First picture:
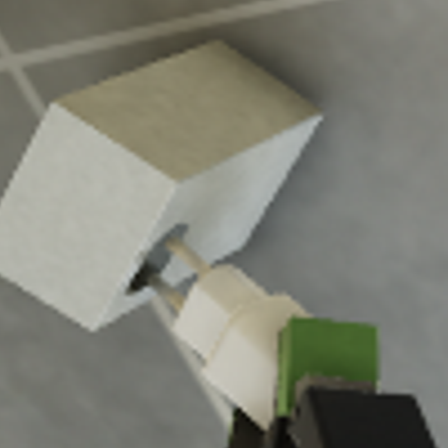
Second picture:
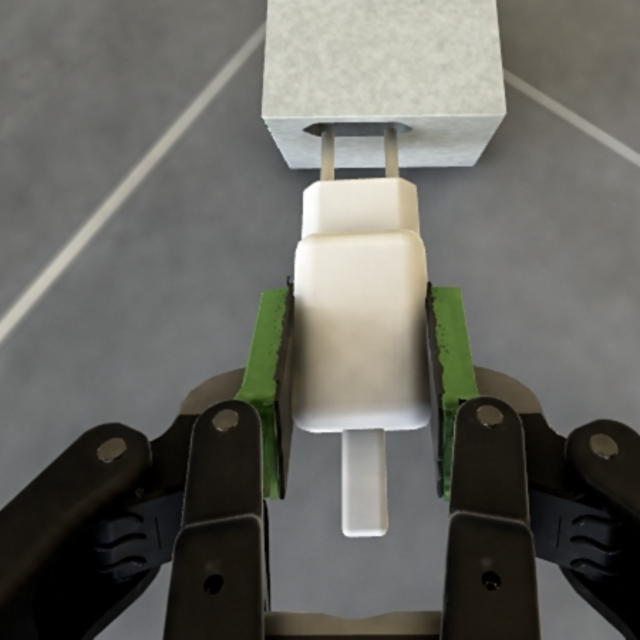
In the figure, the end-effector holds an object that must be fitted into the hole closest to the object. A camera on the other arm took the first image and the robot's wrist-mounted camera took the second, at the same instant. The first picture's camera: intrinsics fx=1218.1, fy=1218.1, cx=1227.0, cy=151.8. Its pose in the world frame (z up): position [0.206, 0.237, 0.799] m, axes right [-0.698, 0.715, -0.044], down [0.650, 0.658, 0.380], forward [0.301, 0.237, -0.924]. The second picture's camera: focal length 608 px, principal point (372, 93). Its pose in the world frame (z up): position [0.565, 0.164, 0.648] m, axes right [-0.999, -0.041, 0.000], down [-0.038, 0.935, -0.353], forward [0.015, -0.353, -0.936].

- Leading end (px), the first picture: (161, 259)
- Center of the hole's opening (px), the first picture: (157, 259)
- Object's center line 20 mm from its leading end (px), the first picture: (210, 303)
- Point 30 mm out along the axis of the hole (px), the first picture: (247, 316)
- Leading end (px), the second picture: (359, 132)
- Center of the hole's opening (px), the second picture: (357, 129)
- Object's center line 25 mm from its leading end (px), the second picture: (360, 213)
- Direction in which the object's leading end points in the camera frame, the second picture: [-0.03, -0.85, 0.53]
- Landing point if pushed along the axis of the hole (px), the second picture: (359, 129)
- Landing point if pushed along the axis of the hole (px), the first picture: (158, 257)

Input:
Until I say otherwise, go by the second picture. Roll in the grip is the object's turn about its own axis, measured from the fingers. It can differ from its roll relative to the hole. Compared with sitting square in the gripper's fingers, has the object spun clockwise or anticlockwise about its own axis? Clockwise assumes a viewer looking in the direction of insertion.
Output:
Anticlockwise

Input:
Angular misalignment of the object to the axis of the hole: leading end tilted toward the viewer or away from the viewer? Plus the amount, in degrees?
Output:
12 degrees away

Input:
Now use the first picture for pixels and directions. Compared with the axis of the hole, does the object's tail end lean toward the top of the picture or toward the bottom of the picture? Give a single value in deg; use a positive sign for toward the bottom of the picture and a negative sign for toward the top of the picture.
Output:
8
